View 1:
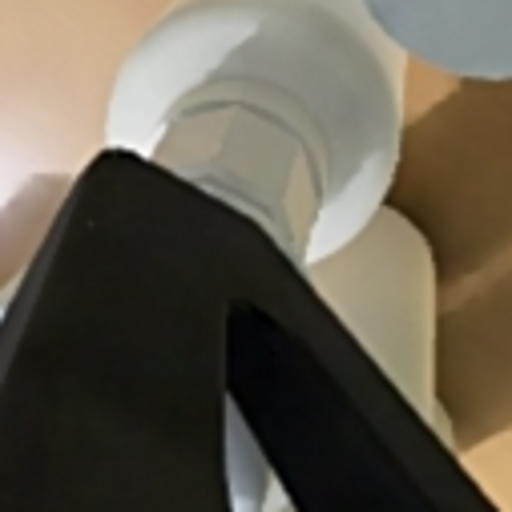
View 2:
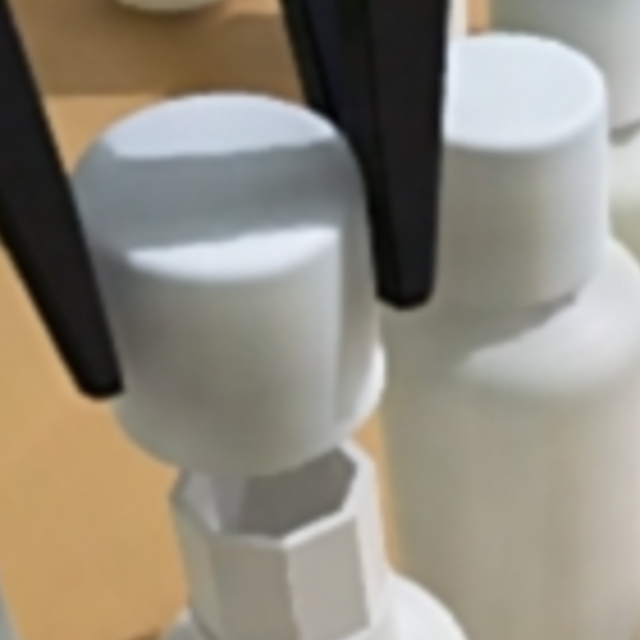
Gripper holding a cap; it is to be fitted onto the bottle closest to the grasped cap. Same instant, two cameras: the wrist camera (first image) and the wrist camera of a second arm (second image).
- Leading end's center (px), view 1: (177, 312)
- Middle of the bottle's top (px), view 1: (201, 252)
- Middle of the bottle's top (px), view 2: (271, 480)
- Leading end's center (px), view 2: (247, 380)
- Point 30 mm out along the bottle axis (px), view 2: (224, 215)
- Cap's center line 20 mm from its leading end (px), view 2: (216, 205)
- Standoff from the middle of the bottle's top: 12 mm
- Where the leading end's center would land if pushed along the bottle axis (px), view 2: (265, 483)
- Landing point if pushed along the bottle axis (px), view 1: (204, 248)

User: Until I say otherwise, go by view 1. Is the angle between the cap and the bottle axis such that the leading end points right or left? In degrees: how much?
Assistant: Right, 5°

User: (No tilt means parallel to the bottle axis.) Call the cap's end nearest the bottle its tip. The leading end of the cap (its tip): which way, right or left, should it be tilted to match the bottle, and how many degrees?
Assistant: Left, 5°

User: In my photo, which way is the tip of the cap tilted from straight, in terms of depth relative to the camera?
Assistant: Away from the camera

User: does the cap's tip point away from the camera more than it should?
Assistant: yes
